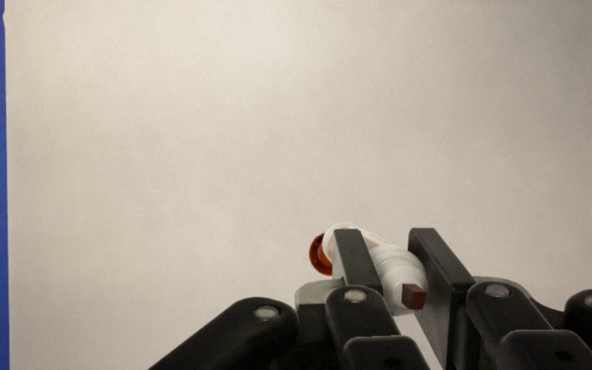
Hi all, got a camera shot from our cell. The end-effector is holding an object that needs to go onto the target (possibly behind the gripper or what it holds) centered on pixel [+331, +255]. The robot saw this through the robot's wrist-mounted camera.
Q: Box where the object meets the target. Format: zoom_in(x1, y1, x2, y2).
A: zoom_in(300, 210, 400, 310)
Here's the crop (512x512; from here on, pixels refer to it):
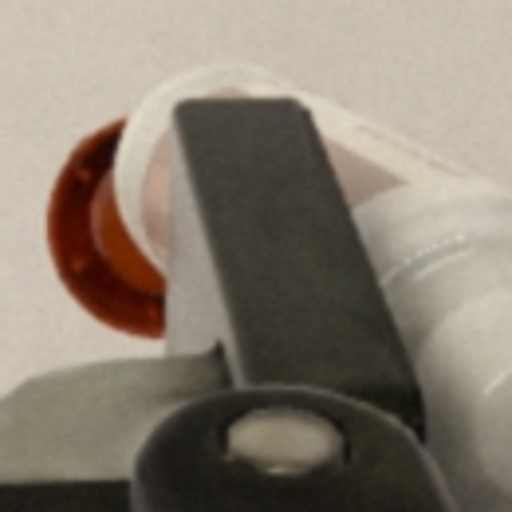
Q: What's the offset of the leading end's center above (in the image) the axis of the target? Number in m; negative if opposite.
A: 0.005
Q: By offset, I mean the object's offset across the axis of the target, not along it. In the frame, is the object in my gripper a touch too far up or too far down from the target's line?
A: up
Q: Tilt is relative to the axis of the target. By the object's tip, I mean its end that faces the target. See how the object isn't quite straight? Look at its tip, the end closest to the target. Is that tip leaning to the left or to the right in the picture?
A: Left
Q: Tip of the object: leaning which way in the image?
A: Left
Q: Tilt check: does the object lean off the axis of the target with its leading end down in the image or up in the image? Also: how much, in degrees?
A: Up, 1°
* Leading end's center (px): (225, 175)
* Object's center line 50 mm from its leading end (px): (339, 263)
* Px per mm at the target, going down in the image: 12.8
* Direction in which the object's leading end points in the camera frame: [-0.06, -0.01, 1.00]
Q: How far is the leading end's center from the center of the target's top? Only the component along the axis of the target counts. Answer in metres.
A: Can't tell exactly from nearly end-on: probably 0.000 to 0.009 m. A look from the side would settle it.
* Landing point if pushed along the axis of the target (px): (224, 173)
